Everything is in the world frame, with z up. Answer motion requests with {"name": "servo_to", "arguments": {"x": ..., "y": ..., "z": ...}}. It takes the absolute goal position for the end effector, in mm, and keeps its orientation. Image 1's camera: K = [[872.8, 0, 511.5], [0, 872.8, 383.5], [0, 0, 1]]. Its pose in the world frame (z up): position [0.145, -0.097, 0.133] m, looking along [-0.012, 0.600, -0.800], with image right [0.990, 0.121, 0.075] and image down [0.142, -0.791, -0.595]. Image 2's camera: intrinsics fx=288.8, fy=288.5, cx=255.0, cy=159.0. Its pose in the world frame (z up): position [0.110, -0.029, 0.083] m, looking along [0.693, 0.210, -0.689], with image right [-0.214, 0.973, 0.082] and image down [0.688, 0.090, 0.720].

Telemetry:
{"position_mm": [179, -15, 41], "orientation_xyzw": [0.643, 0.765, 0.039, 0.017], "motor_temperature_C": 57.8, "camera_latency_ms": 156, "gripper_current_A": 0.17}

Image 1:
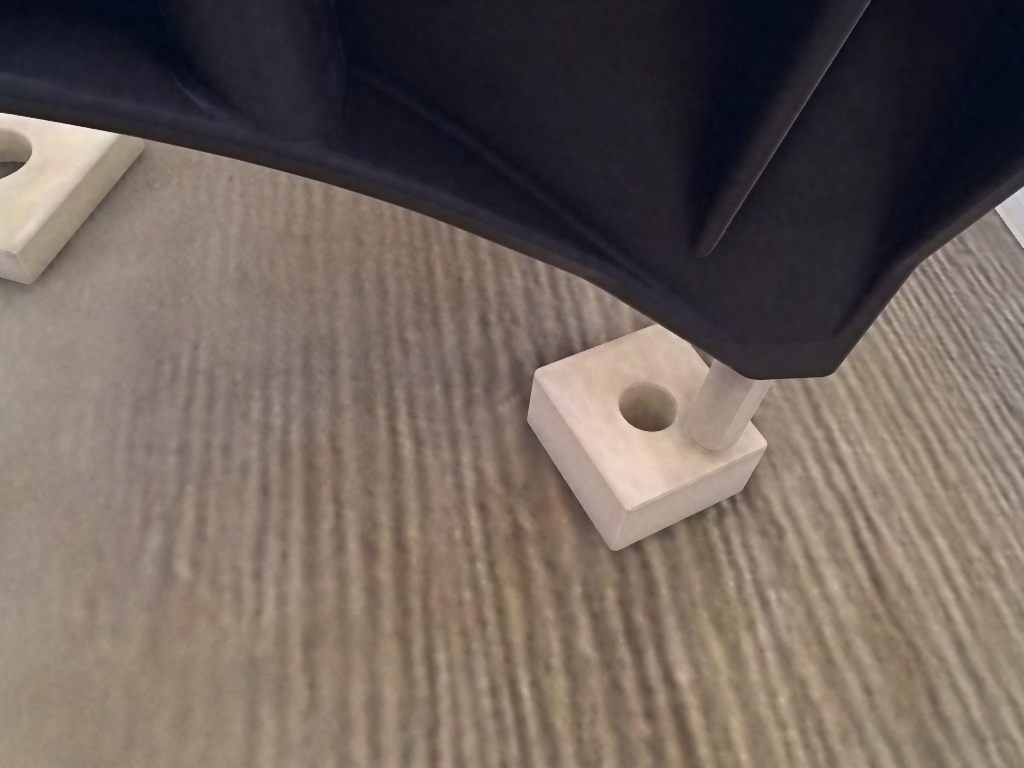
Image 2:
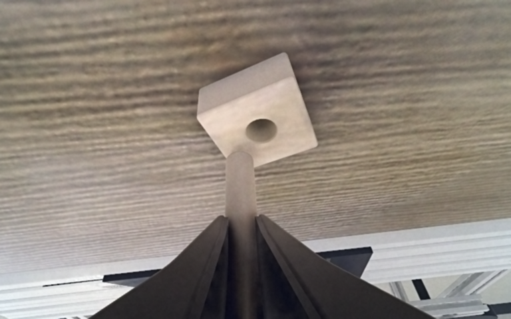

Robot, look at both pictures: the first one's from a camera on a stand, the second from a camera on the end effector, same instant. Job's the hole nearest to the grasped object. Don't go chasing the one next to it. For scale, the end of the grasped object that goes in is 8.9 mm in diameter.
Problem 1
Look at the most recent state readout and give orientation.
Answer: [0.643, 0.765, 0.039, 0.017]
